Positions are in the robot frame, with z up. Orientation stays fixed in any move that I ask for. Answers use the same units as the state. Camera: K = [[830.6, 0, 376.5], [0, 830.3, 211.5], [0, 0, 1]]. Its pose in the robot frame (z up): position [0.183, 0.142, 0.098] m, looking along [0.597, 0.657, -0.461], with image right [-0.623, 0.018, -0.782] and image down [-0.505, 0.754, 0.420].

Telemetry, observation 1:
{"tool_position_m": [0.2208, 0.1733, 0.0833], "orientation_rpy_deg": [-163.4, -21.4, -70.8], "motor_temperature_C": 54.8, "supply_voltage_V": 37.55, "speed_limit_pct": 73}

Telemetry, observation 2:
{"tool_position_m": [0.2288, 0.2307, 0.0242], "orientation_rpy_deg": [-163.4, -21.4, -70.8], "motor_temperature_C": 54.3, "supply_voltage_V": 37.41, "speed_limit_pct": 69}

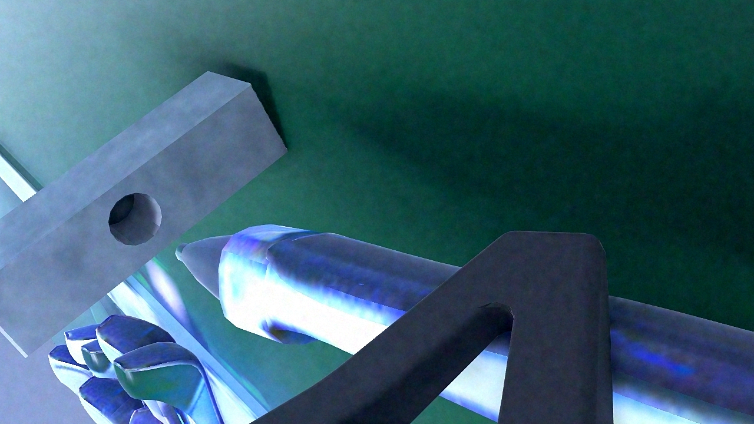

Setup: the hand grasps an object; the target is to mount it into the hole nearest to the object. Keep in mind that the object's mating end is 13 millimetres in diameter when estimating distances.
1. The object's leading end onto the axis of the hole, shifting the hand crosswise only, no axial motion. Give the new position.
[0.2282, 0.2327, 0.0231]
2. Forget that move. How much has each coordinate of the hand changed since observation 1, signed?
[0.0080, 0.0574, -0.0591]
